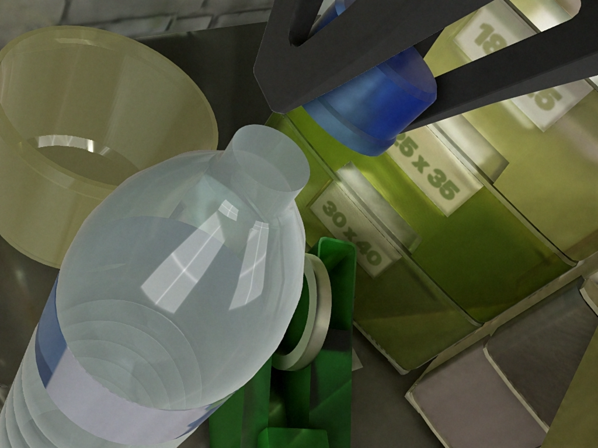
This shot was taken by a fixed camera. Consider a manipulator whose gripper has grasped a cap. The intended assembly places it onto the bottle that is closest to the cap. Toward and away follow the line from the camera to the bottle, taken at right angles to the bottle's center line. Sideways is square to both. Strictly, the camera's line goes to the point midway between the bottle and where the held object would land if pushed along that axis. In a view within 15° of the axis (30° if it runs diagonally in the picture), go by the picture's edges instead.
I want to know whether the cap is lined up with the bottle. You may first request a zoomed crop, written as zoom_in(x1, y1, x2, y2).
zoom_in(110, 30, 440, 360)
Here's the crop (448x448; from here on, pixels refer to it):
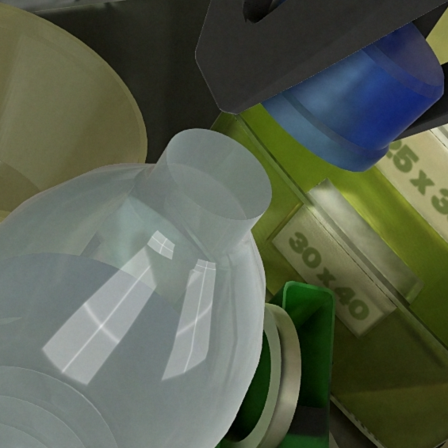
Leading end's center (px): [306, 97]
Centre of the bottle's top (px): [220, 172]
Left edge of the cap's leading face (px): [236, 30]
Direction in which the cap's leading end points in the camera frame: [-0.63, 0.57, 0.52]
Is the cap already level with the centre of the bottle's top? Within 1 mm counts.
No
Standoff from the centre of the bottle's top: 33 mm
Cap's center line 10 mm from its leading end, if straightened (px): [335, 58]
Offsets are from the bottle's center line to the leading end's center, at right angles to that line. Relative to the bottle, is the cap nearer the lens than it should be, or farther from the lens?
Nearer
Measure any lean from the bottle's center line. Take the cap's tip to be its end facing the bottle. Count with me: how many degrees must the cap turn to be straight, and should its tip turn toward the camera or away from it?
10 degrees, away from the camera.
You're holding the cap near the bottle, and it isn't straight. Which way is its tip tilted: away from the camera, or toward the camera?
toward
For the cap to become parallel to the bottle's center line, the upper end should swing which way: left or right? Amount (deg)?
Left, 8 degrees
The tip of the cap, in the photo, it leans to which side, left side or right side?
left
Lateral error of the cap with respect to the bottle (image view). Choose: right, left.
Right
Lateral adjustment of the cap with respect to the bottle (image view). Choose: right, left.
Left
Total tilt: 13 degrees
